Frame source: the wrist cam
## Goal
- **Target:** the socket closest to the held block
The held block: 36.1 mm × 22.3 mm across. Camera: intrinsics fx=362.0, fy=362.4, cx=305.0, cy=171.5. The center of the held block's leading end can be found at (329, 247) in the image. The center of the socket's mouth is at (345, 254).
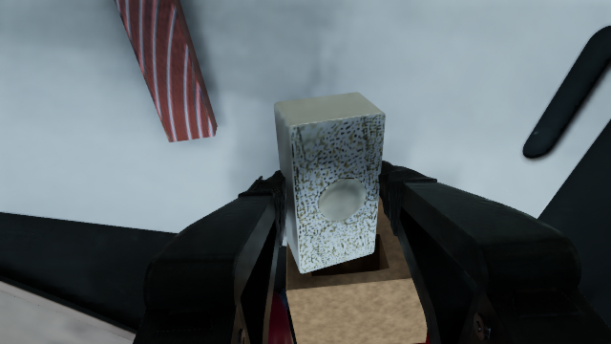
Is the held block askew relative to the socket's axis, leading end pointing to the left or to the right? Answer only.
Left
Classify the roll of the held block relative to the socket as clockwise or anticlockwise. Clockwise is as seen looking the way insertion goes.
Anticlockwise
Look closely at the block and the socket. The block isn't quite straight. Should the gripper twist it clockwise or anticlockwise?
clockwise
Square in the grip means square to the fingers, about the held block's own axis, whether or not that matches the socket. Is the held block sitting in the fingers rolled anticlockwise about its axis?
Yes
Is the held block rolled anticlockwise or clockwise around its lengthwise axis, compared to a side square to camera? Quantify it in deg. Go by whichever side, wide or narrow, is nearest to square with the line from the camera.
Anticlockwise, 20 degrees
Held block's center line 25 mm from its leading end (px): (329, 206)
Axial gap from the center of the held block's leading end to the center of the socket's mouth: 5 mm
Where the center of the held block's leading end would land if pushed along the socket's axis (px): (330, 254)
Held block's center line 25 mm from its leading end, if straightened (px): (325, 206)
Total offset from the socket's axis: 7 mm
